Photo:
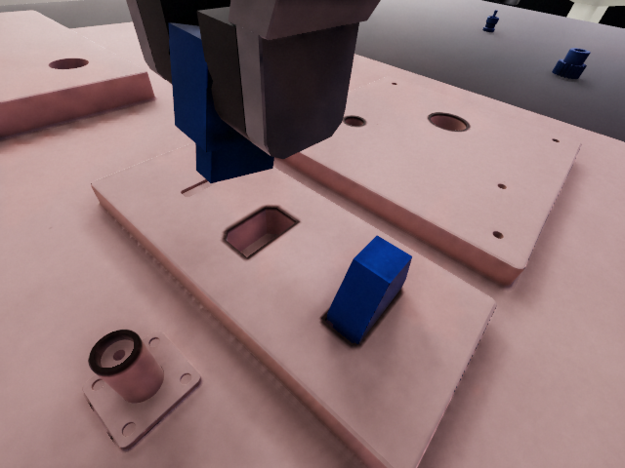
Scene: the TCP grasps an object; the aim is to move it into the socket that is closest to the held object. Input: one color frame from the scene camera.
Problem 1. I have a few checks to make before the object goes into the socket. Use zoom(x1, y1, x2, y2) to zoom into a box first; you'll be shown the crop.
zoom(120, 70, 330, 280)
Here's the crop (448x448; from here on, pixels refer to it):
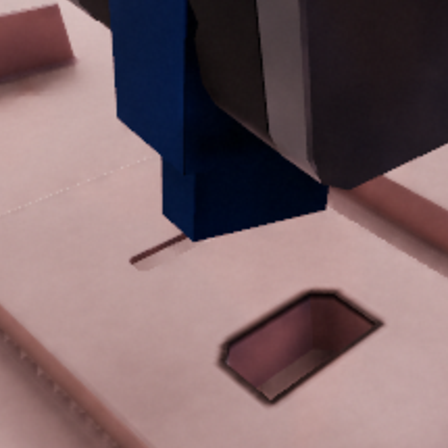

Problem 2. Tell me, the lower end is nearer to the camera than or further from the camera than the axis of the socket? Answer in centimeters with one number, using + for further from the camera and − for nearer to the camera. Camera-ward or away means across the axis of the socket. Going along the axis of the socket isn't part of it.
-0.42

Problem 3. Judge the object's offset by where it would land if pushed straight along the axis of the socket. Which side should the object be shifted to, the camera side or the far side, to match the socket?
The far side, 4.2 mm.

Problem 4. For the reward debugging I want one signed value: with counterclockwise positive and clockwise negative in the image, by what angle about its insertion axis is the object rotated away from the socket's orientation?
-5°

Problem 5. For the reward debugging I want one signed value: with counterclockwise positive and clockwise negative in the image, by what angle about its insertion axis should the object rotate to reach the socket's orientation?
5°

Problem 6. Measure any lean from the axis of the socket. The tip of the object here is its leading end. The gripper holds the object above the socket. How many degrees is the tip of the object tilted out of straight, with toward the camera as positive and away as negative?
+5°

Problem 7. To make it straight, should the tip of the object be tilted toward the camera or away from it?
The tip should be tilted 5° away from the camera.

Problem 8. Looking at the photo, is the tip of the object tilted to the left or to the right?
To the left.

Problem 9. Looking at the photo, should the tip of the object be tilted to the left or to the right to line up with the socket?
To the right.

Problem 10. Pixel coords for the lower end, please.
(243, 207)

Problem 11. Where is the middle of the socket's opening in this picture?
(298, 337)

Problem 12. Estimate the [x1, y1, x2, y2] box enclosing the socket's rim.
[227, 293, 374, 396]

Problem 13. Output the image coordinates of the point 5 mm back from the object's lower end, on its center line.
(246, 163)

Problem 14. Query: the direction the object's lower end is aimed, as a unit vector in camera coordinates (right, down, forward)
[-0.22, 0.76, 0.61]

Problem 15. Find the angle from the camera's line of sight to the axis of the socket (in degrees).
46°

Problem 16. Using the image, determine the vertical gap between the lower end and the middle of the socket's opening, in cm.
2.40 cm

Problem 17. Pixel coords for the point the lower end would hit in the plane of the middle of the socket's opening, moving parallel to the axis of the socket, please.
(261, 362)
